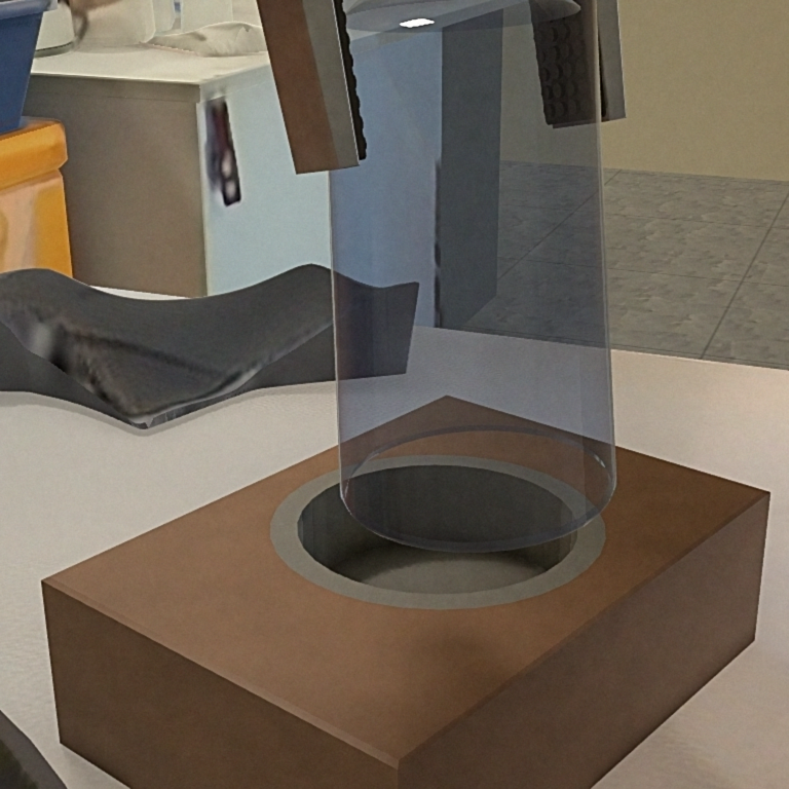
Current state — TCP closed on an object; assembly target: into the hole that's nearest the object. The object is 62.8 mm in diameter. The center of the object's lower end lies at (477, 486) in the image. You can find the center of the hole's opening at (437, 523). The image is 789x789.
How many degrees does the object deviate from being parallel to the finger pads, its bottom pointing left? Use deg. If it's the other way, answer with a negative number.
-0.5
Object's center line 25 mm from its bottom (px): (473, 385)
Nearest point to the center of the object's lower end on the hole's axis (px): (437, 493)
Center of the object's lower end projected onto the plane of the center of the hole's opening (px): (477, 515)
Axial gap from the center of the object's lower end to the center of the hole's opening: 7 mm

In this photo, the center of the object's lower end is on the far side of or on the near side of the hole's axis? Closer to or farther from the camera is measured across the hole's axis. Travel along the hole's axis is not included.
Far side

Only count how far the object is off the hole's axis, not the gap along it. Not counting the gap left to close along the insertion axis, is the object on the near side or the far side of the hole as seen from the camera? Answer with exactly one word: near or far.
far

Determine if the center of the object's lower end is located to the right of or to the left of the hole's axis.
Right

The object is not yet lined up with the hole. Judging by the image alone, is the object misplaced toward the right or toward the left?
Toward the right
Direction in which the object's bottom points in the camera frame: [0.06, 0.92, 0.39]

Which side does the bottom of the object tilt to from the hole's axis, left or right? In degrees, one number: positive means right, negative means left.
+3.2

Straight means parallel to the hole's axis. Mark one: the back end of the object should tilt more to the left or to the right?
right

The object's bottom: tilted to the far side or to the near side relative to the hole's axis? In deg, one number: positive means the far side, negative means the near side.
+1.3

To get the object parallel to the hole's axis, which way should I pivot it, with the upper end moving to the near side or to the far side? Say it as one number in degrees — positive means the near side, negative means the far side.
-1.3
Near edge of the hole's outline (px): (434, 594)
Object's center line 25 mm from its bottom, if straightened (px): (479, 384)
